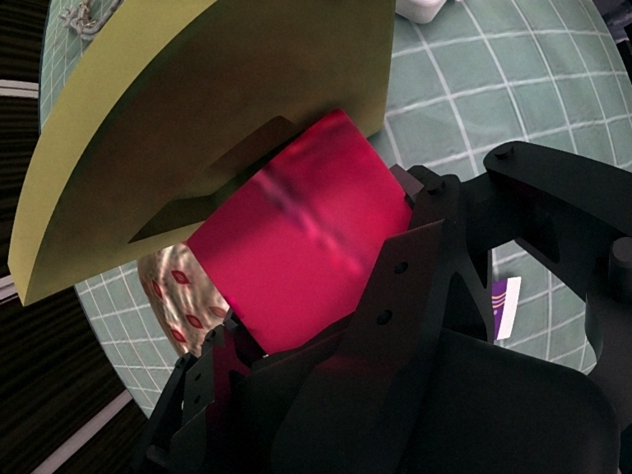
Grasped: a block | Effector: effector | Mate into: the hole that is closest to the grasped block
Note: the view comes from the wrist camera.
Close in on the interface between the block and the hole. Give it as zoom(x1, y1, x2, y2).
zoom(60, 40, 450, 430)
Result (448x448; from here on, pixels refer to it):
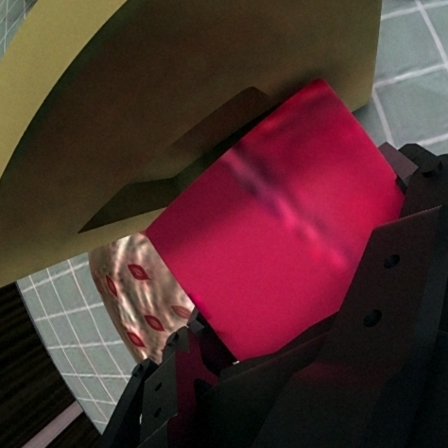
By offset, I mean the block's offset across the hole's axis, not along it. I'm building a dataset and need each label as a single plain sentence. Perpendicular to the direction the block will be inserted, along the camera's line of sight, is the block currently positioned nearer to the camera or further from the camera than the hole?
It is positioned further from the camera.
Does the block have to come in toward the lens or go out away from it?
in
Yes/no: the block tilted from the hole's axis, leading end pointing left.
Yes
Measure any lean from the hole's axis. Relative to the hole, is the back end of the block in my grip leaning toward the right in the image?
Yes
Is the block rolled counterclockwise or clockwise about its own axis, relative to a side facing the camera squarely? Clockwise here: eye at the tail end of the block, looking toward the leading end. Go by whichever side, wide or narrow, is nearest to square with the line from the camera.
Counterclockwise
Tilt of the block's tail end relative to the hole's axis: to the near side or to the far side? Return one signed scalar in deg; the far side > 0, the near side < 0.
-4
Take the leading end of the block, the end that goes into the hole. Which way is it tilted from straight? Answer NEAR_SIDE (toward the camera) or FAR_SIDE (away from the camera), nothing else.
FAR_SIDE
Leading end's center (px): (258, 159)
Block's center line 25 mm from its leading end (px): (297, 213)
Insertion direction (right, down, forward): [-0.50, -0.86, -0.08]
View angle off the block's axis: 78°
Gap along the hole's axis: 7 mm
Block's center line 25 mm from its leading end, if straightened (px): (291, 217)
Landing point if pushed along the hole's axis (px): (249, 144)
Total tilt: 7°
